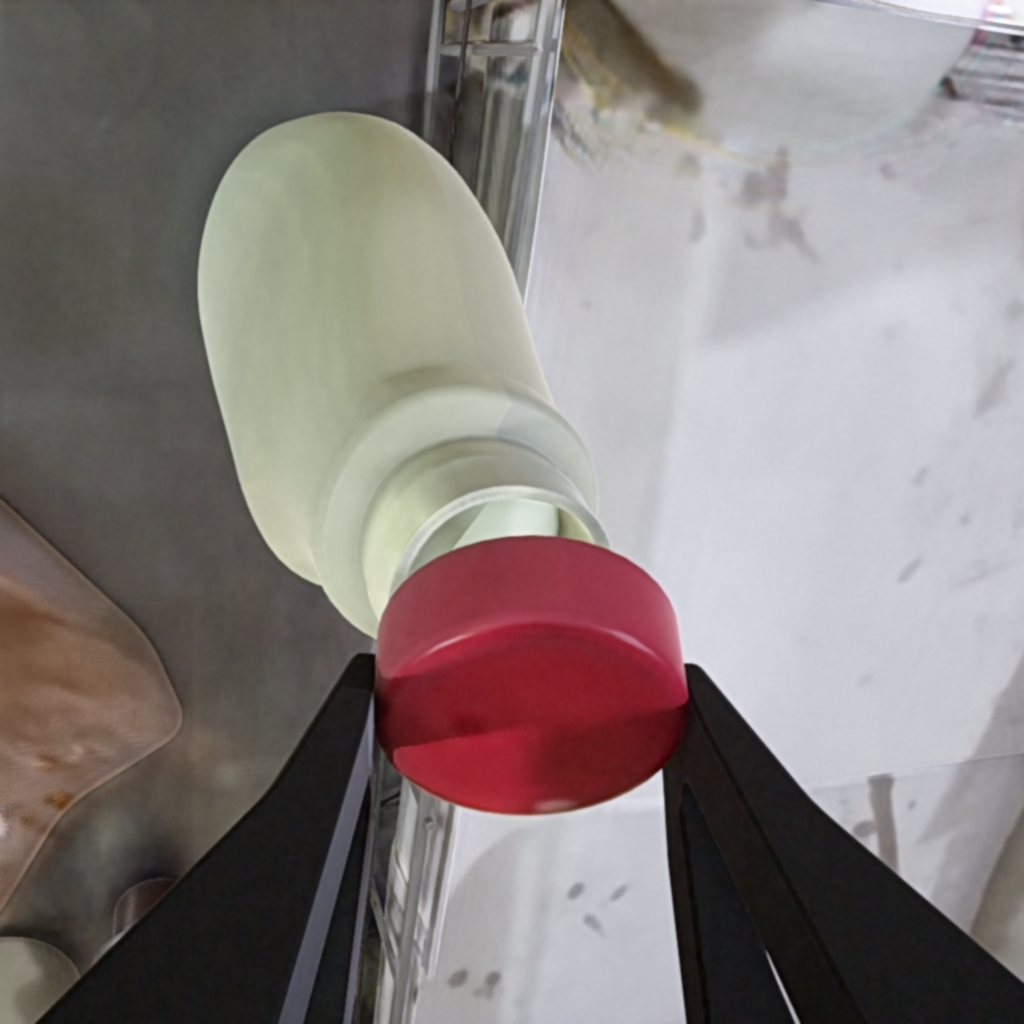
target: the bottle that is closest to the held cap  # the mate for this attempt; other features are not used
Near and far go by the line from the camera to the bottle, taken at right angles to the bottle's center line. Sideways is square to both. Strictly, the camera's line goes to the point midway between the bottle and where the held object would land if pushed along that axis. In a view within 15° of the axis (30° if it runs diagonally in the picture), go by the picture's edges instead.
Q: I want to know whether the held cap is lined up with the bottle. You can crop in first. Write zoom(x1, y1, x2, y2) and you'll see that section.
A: zoom(280, 420, 730, 870)
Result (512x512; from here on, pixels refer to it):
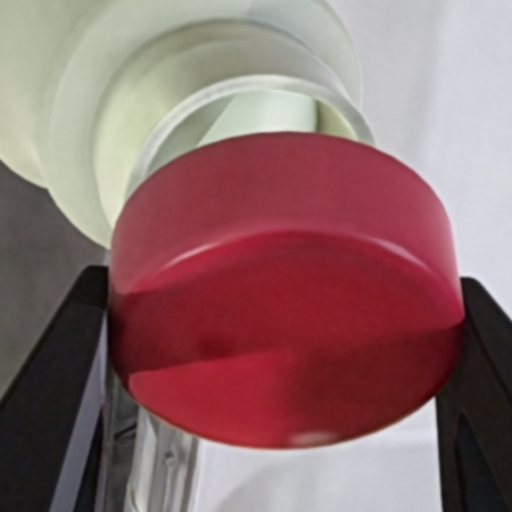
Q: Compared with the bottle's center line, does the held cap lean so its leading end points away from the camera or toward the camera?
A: toward
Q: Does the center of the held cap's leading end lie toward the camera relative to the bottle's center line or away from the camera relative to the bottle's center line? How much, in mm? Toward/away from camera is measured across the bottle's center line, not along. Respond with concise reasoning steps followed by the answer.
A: Leading end at (282, 255), bottle at (254, 198)
Gap along the axis ≈ 13.5 mm
Pushed straight on, it lands at (247, 197)
Its miss has a component of 3.9 px toward the camera
Scale that way ≈ 6.85 px/mm
Offset = 3.9 / 6.85 = 0.6 mm
So: toward, 0.6 mm
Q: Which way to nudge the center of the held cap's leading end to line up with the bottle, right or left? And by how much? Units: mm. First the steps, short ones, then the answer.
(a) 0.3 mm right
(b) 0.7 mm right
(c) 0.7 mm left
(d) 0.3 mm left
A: Leading end at (282, 255), bottle at (254, 198)
Gap along the axis ≈ 13.5 mm
Pushed straight on, it lands at (247, 197)
Its miss has a component of 5.5 px left
Scale that way ≈ 8.25 px/mm
Offset = 5.5 / 8.25 = 0.7 mm
So: b
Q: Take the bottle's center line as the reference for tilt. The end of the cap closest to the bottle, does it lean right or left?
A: It leans right.
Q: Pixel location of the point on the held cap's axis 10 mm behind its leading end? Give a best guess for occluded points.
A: (284, 325)
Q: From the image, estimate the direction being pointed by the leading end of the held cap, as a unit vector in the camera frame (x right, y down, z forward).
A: [-0.02, -0.66, 0.75]
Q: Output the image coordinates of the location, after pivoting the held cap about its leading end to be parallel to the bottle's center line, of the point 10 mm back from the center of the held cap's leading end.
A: (311, 303)
